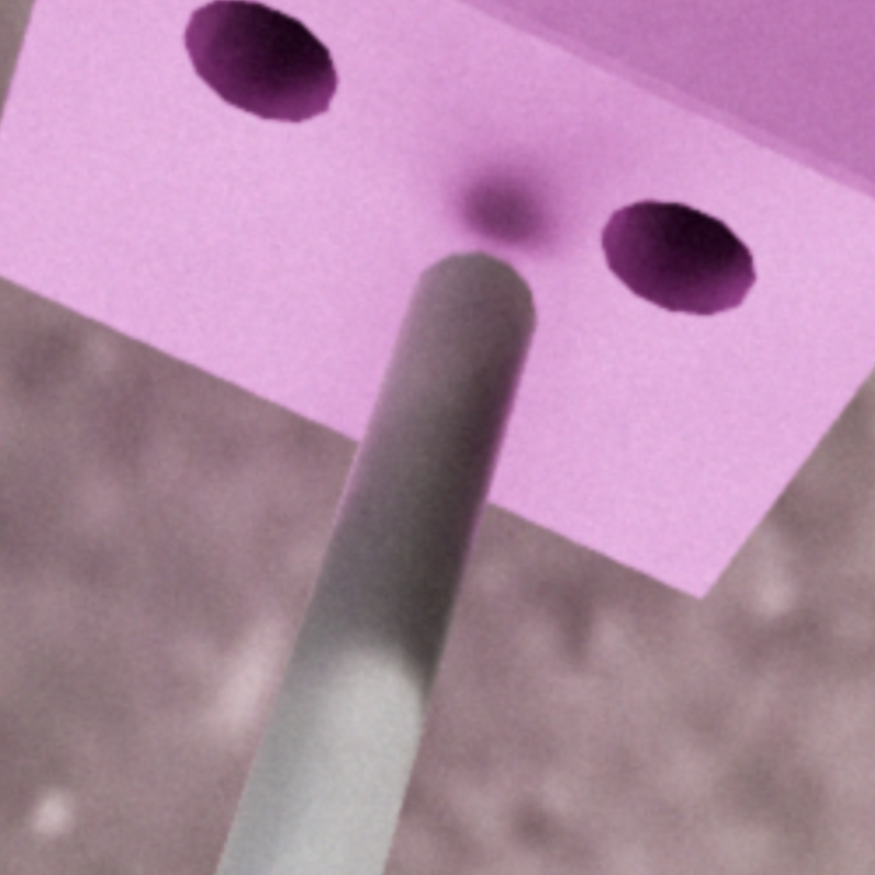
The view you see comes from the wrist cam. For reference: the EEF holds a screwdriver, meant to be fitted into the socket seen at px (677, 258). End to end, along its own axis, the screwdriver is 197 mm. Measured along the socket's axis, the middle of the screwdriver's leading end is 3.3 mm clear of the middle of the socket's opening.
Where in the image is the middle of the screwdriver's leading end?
(480, 284)
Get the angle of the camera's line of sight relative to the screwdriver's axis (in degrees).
42.3 degrees
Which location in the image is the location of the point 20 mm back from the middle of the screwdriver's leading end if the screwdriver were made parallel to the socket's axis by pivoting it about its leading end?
(313, 679)
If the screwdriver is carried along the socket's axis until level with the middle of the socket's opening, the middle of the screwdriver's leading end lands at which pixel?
(506, 223)
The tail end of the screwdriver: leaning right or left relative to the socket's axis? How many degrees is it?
Right, 4.4 degrees
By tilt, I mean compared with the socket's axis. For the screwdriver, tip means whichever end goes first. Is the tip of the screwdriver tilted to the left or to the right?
The tip is tilted to the left.
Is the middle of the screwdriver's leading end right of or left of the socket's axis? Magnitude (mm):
Left, 7.0 mm
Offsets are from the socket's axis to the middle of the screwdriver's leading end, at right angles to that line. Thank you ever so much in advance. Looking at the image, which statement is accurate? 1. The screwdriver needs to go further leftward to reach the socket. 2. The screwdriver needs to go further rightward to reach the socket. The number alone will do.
2
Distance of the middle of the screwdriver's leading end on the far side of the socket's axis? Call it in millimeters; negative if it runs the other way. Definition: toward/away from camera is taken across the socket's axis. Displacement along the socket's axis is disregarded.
2.2
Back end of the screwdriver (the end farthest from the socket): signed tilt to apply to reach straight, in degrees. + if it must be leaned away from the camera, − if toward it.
11.1°
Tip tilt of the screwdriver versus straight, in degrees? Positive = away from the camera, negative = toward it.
+11.1°
